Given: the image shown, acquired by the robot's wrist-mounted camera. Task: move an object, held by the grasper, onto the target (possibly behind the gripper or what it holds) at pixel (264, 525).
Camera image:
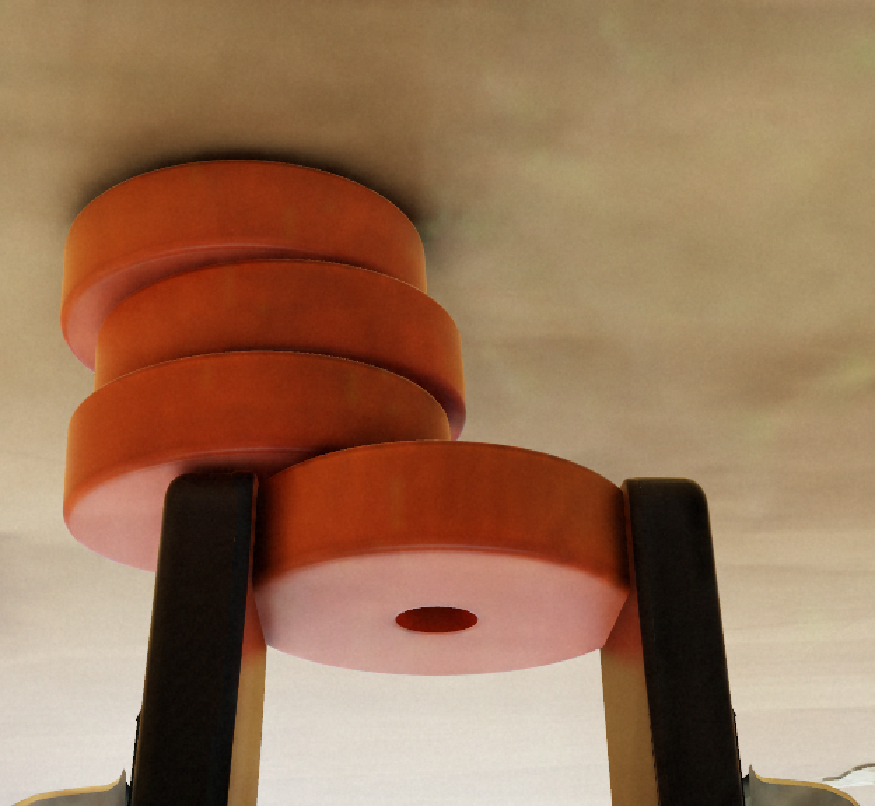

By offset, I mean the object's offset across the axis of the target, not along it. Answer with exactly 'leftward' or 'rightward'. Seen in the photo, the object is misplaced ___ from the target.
rightward
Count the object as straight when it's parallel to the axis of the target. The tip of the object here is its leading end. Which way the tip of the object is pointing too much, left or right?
It points too much to the right.
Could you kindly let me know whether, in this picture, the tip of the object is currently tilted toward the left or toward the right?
The tip is tilted toward the right.
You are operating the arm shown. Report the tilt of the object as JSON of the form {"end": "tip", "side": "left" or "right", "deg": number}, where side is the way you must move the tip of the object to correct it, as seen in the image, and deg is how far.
{"end": "tip", "side": "left", "deg": 4}
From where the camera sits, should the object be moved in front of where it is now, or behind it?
behind
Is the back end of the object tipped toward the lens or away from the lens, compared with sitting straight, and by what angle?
Toward the lens, 2°
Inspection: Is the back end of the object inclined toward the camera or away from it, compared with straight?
The back end is inclined 2° toward the camera.
